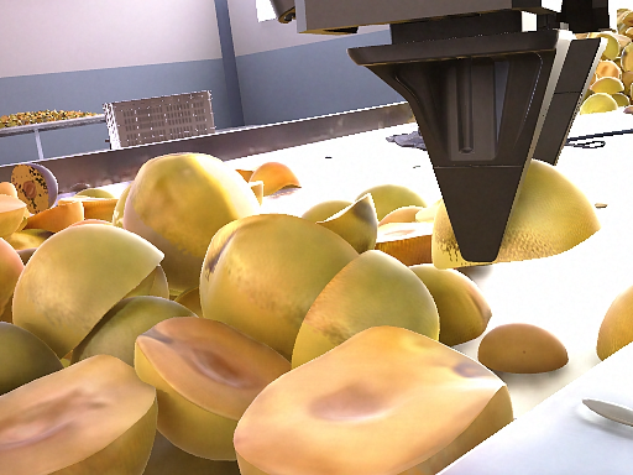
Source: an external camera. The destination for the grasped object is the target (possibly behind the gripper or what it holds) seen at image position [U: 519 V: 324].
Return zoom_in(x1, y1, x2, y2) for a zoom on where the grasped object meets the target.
zoom_in(340, 100, 610, 370)
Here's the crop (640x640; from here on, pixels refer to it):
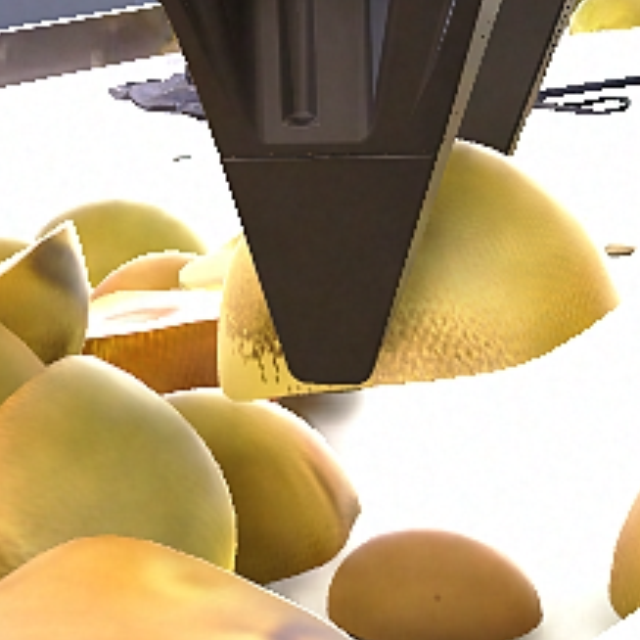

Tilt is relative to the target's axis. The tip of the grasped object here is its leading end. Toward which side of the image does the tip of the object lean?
Right

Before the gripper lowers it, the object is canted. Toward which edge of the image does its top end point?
Left

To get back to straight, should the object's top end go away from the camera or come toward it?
Toward

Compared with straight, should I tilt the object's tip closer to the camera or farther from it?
Farther from the camera.

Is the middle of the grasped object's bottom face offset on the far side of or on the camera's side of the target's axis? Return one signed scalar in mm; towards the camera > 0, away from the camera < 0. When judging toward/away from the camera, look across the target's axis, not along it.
8.3

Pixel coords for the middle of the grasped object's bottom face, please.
(414, 348)

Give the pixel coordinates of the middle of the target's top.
(425, 532)

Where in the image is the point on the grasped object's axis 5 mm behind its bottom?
(408, 316)

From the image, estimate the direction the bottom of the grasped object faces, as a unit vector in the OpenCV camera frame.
[0.22, 0.97, 0.13]

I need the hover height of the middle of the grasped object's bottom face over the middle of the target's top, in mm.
32.0

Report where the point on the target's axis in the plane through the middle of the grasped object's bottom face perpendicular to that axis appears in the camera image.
(410, 336)

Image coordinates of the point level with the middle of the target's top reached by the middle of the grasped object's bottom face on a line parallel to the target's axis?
(429, 549)
